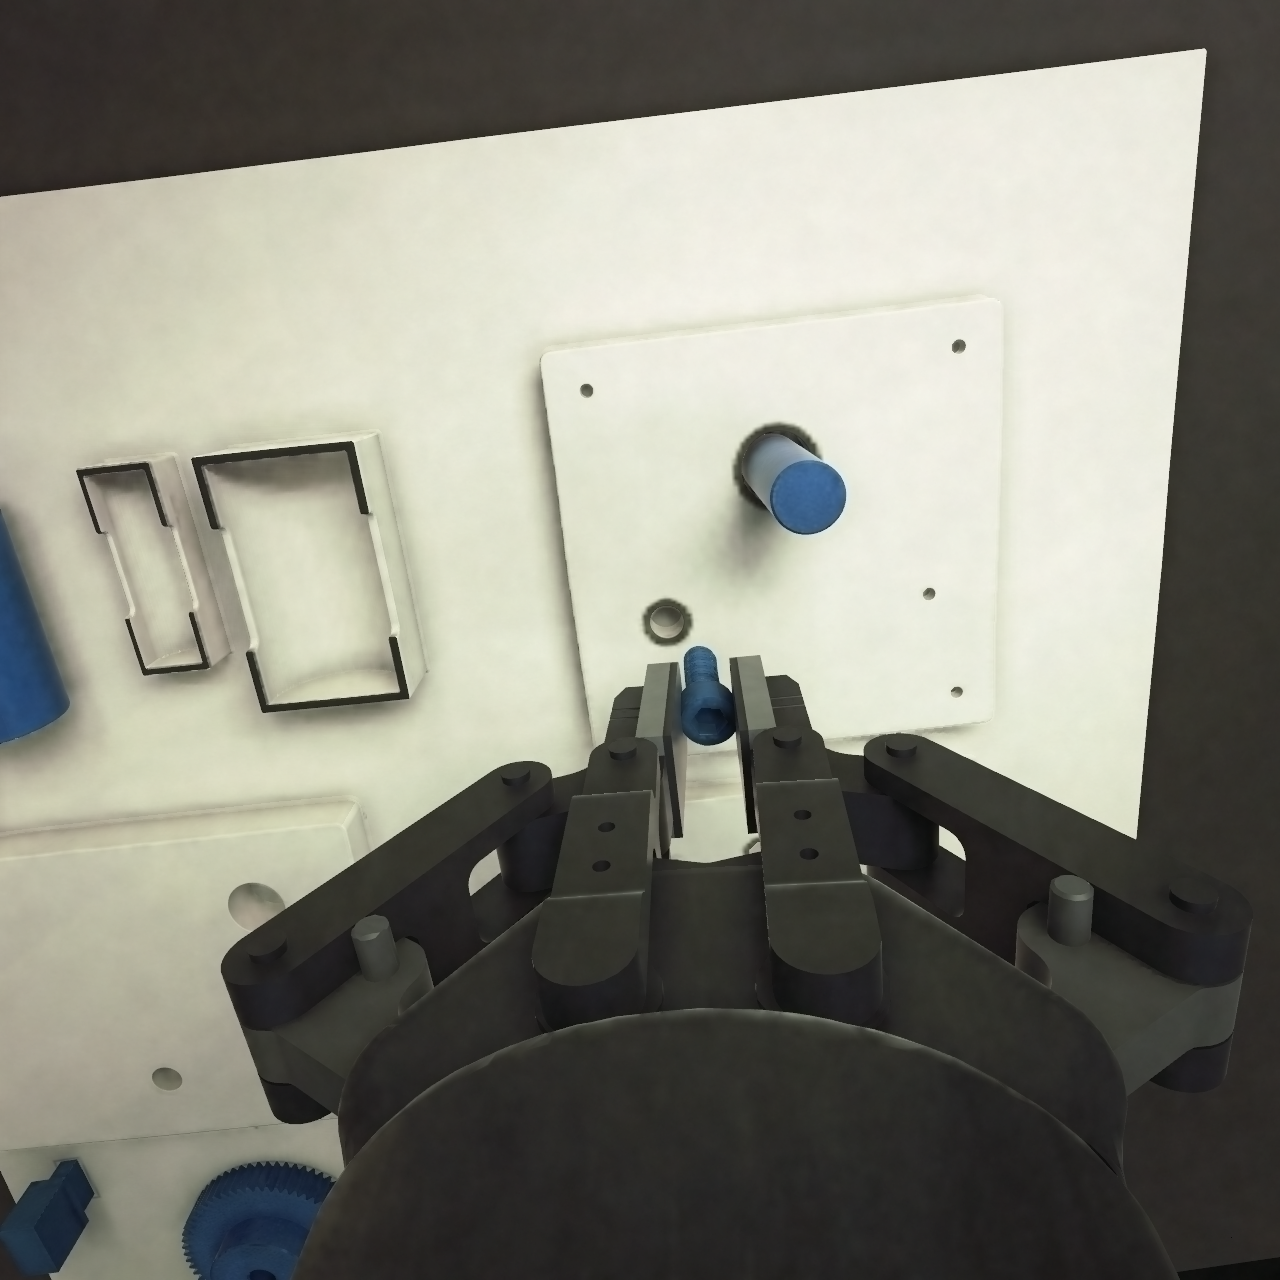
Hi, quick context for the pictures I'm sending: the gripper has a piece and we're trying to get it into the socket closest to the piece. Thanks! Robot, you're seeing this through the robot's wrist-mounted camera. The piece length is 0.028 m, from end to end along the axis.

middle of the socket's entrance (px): (666, 622)
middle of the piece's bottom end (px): (699, 660)
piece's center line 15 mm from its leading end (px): (704, 691)
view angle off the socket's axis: 19°
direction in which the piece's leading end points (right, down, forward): [-0.01, -0.45, 0.89]
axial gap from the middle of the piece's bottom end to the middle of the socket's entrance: 23.2 mm
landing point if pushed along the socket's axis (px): (692, 628)
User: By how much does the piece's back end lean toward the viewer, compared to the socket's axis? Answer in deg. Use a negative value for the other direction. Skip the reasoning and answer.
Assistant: -7
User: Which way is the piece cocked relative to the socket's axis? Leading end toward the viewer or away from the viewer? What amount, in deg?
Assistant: toward, 7°
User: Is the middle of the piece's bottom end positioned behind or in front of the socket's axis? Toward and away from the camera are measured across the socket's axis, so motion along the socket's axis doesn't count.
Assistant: behind
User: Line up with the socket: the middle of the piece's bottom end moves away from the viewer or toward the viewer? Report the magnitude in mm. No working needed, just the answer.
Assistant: toward, 3.0 mm
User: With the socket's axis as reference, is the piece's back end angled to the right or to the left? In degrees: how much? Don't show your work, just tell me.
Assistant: left, 1°
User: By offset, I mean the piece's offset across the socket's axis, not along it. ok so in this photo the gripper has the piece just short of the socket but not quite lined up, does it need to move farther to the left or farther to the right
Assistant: farther to the left
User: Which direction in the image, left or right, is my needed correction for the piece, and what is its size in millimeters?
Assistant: Left, 6.5 mm
